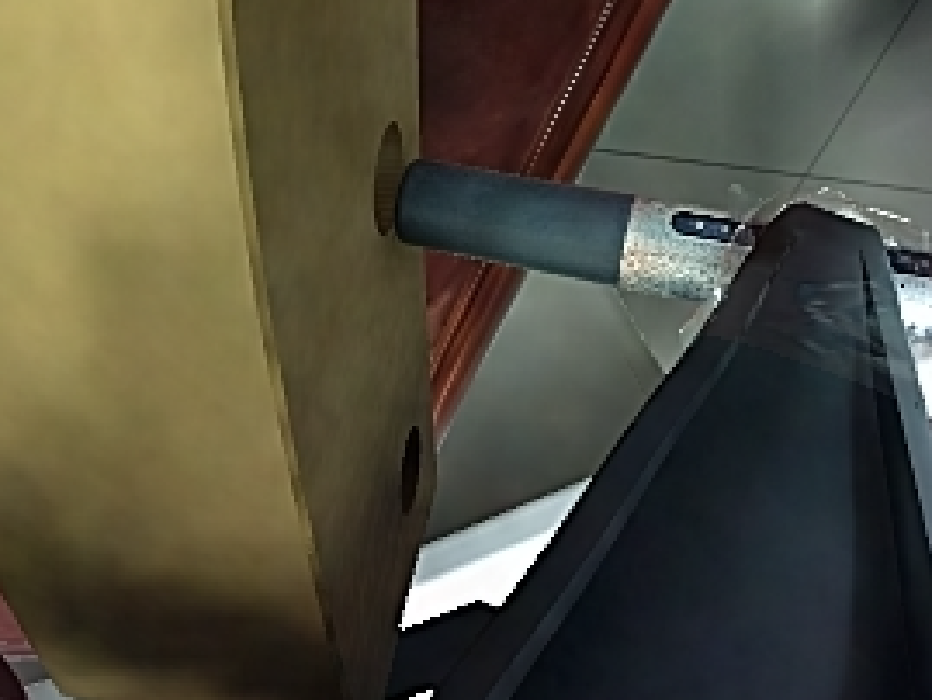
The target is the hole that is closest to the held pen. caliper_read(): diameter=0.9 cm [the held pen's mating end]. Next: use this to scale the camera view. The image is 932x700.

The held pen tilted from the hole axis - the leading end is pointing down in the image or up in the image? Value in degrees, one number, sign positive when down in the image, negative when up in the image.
-5
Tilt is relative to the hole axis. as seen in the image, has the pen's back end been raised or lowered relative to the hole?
it's been lowered.
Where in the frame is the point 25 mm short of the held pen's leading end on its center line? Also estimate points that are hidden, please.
(654, 246)
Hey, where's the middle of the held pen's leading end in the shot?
(406, 199)
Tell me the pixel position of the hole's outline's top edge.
(394, 121)
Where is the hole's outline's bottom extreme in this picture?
(383, 236)
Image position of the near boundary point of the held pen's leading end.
(393, 198)
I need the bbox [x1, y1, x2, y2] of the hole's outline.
[373, 121, 402, 236]
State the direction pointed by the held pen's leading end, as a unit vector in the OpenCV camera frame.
[-0.98, -0.18, 0.04]
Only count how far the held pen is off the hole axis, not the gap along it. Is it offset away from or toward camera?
Away
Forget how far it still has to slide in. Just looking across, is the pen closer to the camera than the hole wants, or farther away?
farther away
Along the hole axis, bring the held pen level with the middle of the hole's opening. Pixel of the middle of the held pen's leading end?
(395, 198)
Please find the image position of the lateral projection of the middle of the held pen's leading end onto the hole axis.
(399, 179)
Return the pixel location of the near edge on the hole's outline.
(374, 176)
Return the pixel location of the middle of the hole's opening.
(388, 178)
